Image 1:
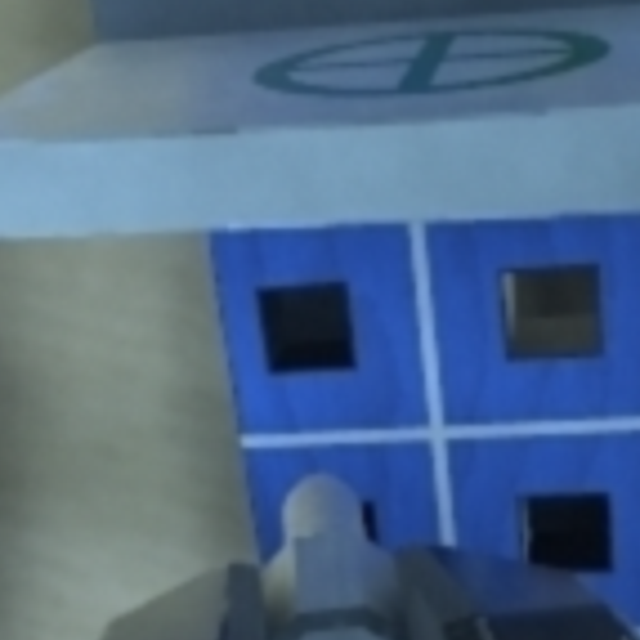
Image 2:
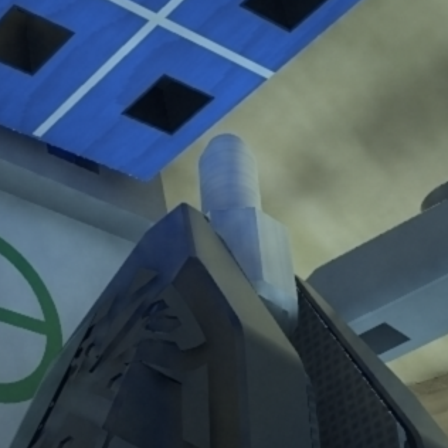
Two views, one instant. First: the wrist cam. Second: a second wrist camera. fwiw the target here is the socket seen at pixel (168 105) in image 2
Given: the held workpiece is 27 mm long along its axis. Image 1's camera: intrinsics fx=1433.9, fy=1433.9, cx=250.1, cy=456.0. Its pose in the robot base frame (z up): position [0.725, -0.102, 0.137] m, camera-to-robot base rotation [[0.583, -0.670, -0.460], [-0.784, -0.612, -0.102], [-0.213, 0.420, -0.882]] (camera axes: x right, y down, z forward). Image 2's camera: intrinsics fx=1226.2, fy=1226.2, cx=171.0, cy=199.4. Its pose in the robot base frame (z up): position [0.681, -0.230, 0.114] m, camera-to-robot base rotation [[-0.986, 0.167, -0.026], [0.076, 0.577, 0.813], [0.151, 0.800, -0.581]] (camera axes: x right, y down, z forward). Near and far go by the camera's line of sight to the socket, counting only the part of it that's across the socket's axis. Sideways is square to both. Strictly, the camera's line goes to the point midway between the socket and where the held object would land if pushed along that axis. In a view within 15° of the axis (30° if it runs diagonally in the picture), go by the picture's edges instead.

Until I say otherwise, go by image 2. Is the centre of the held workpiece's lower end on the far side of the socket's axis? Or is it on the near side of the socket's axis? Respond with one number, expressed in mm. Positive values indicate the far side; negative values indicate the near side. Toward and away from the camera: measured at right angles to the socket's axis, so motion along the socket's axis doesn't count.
-8
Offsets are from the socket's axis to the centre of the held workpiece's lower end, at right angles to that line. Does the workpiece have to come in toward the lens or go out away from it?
out
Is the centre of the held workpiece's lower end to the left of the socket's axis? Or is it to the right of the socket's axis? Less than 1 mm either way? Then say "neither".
Right
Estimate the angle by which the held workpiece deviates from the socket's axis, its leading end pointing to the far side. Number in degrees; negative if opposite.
+12
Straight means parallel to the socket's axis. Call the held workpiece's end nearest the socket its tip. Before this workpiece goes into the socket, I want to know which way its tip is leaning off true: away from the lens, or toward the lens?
Away from the lens
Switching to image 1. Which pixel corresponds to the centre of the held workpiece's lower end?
[320, 493]
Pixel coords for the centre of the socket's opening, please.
[306, 329]
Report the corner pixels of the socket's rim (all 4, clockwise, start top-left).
[259, 291], [343, 285], [353, 366], [270, 371]
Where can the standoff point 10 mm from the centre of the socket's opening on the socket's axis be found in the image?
[285, 369]
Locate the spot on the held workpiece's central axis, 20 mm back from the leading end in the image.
[334, 626]
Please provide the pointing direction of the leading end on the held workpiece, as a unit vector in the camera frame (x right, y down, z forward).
[-0.01, -0.46, 0.89]
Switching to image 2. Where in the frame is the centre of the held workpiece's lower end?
[225, 146]
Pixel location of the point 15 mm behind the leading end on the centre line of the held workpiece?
[234, 240]
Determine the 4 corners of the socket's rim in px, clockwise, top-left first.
[124, 113], [164, 76], [211, 98], [171, 133]
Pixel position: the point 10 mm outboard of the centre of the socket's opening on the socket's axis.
[180, 168]
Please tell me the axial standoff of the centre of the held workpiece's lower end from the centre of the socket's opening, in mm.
15 mm
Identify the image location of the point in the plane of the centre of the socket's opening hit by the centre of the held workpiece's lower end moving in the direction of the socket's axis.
[204, 52]
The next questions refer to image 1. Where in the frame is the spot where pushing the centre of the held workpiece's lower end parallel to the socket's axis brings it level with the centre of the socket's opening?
[346, 425]
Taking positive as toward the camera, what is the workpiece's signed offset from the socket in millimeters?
-7 mm
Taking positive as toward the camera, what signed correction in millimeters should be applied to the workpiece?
+7 mm
